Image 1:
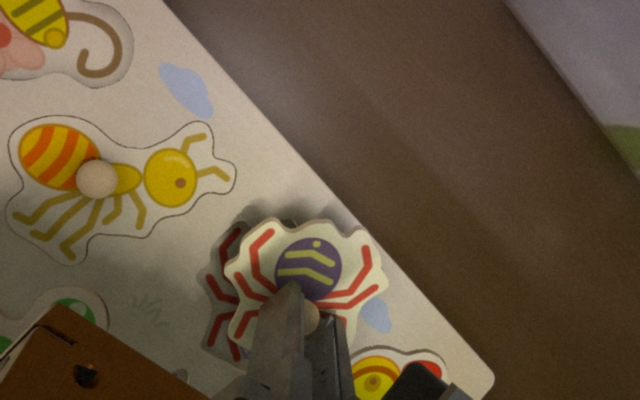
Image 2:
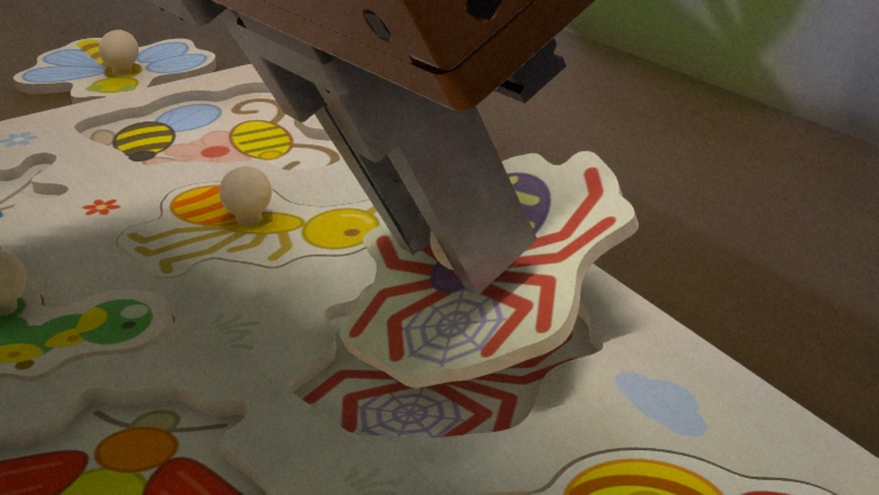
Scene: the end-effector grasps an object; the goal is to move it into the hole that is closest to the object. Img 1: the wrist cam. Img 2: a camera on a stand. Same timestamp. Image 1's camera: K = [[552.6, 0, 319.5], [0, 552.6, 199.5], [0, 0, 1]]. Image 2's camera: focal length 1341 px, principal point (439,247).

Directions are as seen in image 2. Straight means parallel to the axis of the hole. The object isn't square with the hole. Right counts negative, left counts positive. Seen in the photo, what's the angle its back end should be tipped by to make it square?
-17°
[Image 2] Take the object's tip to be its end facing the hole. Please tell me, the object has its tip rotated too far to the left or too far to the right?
Too far to the right.
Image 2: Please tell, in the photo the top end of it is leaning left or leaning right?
left
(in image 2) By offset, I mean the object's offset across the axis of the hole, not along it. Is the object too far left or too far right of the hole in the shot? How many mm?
Right, 9.0 mm
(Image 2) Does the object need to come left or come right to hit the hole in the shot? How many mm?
Left, 9.0 mm
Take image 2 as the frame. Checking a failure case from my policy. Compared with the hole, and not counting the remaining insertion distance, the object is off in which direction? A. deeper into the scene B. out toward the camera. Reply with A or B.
A
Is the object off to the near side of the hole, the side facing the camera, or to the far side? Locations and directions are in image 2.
far
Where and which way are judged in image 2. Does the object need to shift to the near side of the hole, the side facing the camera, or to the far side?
near
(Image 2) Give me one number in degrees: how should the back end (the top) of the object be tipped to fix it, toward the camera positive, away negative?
-12°
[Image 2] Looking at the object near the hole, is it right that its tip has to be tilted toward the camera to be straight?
Yes
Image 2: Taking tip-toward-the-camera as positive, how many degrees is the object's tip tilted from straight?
-12 degrees
